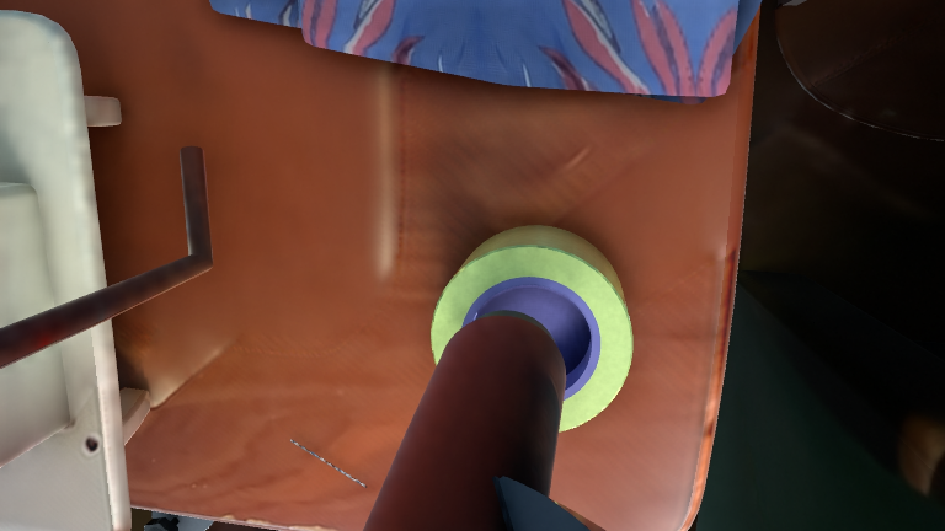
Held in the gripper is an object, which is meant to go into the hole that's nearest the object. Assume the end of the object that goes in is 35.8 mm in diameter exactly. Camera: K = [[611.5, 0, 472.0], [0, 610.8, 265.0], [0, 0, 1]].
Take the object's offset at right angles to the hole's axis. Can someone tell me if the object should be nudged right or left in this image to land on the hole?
It should be nudged right.

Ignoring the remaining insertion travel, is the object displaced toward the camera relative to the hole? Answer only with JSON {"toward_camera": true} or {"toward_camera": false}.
{"toward_camera": false}
